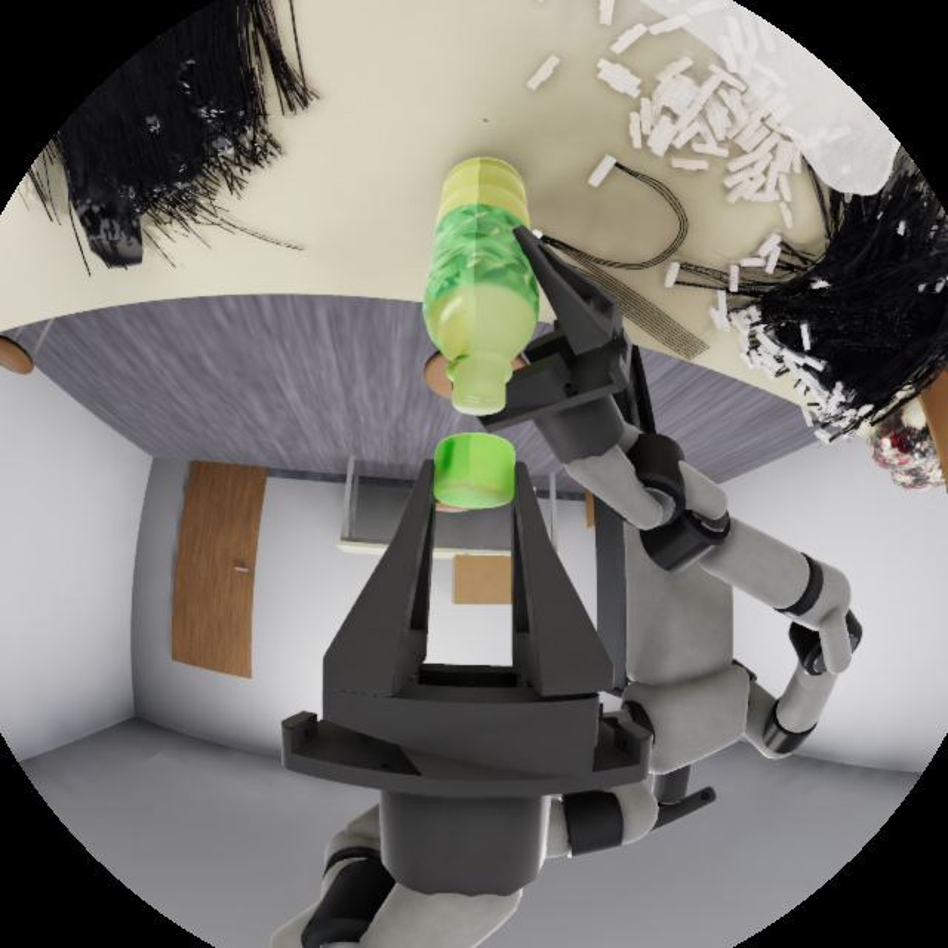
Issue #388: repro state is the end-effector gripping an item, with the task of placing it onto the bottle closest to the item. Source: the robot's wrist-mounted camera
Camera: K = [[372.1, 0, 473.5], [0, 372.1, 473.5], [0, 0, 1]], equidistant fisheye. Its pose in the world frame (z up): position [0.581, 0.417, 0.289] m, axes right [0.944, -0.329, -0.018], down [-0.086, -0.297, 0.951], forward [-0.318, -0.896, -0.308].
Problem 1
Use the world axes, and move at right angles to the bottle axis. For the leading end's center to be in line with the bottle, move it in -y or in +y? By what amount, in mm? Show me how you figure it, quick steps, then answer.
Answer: Move right ≈ 1.0 mm, along [0.94, -0.33, 0.00]
Move away from the camera ≈ 16.2 mm, along [-0.33, -0.94, 0.00]
y: 1.0 × -0.33 + 16.2 × -0.94 = -15.6 mm
=> -y, 15.6 mm

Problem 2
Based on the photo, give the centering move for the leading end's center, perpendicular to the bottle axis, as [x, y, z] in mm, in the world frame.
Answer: [-4.3, -15.6, 0.0]

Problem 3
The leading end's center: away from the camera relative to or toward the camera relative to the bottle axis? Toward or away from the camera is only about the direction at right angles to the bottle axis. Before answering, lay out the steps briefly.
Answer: Leading end at [475, 450], bottle at [478, 403]
Gap along the axis ≈ 29.3 mm
Pushed straight on, it lands at [476, 384]
Its miss has a component of 18.7 px toward the camera
Scale that way ≈ 1.16 px/mm
Offset = 18.7 / 1.16 = 16.1 mm
=> Toward

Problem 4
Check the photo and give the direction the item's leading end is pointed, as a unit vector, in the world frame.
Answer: [-0.01, -0.07, -1.00]

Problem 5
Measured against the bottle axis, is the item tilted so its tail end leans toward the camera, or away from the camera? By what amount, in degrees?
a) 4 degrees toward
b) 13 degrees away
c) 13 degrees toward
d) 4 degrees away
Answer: a

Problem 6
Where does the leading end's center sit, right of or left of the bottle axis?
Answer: Left

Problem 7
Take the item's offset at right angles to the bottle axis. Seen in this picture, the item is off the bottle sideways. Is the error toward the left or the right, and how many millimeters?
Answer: Toward the left, 1.0 mm

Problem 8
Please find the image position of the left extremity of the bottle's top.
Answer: [451, 403]

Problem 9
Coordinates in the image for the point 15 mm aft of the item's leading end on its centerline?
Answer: [474, 488]

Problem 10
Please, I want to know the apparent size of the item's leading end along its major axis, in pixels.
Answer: 79 px

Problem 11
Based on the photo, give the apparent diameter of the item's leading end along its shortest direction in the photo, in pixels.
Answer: 34 px

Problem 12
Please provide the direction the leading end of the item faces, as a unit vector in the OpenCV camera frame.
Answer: [0.03, -0.93, 0.37]

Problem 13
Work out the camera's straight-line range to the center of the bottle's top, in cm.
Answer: 16.8 cm
